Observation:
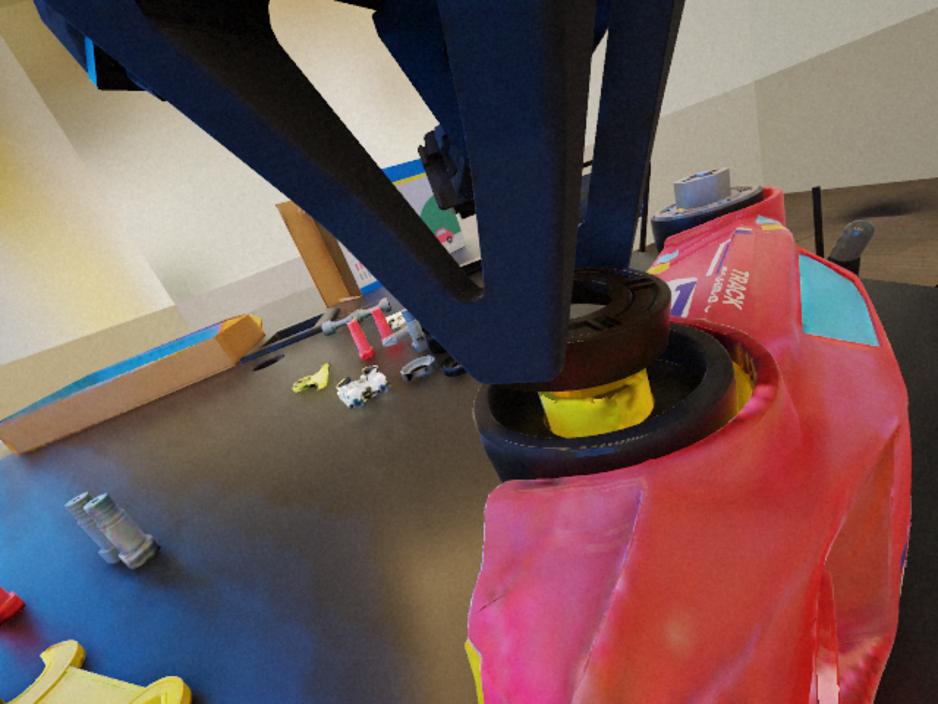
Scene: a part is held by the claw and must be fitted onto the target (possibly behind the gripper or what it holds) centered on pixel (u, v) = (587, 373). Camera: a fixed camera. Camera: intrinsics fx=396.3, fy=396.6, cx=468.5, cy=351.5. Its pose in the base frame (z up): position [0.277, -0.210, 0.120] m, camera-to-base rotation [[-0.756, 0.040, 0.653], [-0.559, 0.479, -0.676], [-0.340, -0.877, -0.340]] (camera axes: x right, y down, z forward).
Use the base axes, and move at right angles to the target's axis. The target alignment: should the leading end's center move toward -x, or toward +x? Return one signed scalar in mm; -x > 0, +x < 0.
5.0
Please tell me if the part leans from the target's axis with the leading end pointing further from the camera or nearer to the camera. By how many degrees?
3° further
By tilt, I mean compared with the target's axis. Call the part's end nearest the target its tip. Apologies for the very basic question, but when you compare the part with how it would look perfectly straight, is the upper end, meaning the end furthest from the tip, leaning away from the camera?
No
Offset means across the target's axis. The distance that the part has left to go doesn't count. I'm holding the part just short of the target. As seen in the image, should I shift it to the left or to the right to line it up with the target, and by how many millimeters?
To the right, 3.5 mm
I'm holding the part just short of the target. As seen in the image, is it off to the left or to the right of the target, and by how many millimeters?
To the left, 3.5 mm
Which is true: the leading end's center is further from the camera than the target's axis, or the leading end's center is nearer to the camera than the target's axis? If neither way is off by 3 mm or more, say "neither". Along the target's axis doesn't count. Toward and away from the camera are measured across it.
Further
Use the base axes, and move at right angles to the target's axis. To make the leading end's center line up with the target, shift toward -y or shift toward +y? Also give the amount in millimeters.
1.9 mm +y
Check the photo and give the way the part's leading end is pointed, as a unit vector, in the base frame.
[0.17, 0.03, -0.98]
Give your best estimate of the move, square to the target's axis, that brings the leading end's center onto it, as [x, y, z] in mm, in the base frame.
[-5.0, 1.9, 0.0]
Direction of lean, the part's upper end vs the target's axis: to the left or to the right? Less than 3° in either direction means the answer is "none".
Right
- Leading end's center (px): (558, 338)
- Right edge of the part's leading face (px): (663, 325)
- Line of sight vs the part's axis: 64°
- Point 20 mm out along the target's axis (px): (560, 273)
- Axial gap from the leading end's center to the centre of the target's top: 6.8 mm
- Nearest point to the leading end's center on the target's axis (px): (579, 341)
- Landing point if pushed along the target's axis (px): (567, 368)
